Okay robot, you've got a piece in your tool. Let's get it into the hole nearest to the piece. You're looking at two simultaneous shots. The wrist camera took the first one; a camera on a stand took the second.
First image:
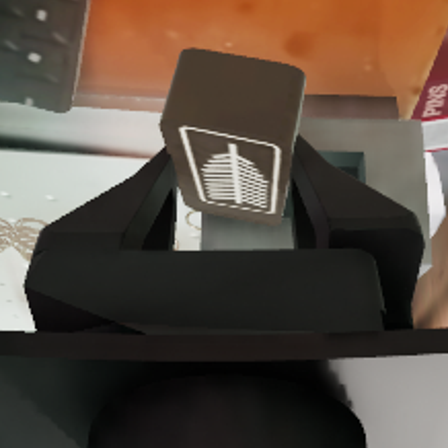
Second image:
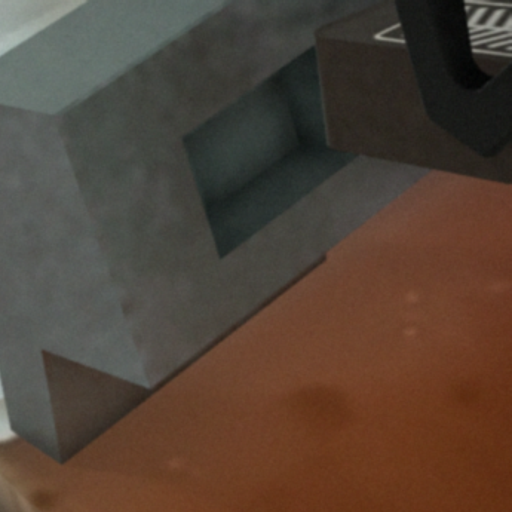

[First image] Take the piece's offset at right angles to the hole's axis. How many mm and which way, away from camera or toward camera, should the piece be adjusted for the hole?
5.9 mm away from the camera.
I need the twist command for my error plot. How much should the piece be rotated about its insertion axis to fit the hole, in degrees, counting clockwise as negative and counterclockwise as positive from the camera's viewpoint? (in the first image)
11°
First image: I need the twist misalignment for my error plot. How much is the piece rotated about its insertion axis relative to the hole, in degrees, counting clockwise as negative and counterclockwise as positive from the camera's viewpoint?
-11°
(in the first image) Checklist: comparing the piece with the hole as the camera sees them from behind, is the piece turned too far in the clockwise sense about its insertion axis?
Yes
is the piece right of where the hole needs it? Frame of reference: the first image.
no
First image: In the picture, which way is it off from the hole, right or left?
left
